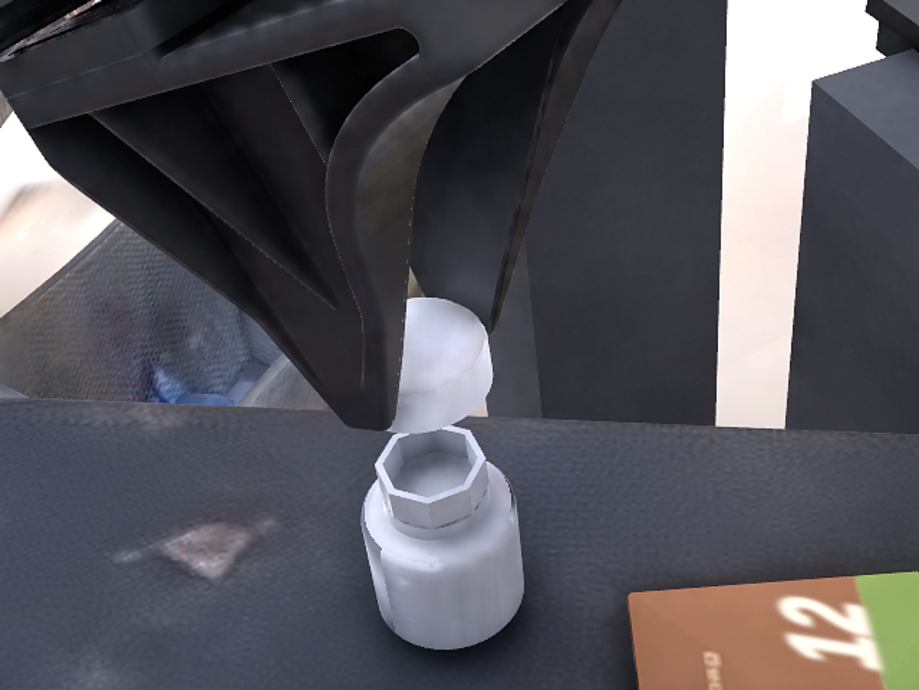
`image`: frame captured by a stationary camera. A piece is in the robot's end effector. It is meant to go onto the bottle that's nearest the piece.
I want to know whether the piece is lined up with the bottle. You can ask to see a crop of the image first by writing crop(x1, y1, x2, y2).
crop(300, 310, 560, 570)
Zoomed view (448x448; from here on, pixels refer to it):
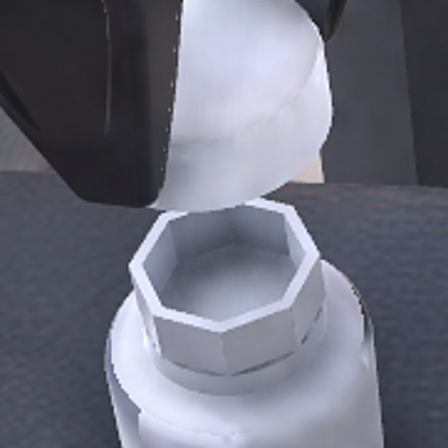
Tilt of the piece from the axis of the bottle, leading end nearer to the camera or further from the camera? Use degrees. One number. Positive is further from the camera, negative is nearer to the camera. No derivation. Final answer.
-1
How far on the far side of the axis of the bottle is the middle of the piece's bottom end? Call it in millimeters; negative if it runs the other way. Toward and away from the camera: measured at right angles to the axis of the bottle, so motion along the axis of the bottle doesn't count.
-1.3
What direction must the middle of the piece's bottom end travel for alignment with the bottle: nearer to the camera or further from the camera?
Further
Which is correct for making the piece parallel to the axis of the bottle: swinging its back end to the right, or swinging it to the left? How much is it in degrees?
1 deg right
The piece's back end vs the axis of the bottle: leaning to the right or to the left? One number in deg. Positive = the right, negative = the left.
-1
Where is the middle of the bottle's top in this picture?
(223, 259)
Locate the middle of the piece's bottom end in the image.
(209, 132)
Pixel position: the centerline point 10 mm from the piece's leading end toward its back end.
(194, 63)
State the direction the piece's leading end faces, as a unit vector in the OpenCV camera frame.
[0.14, 0.74, 0.66]
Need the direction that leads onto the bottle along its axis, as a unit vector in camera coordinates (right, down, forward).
[0.11, 0.74, 0.67]
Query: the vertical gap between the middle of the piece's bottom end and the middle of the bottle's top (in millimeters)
21.4
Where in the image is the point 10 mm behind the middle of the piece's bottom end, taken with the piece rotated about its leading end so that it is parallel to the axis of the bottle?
(196, 63)
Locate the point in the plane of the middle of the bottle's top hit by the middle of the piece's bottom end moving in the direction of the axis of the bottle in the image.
(233, 266)
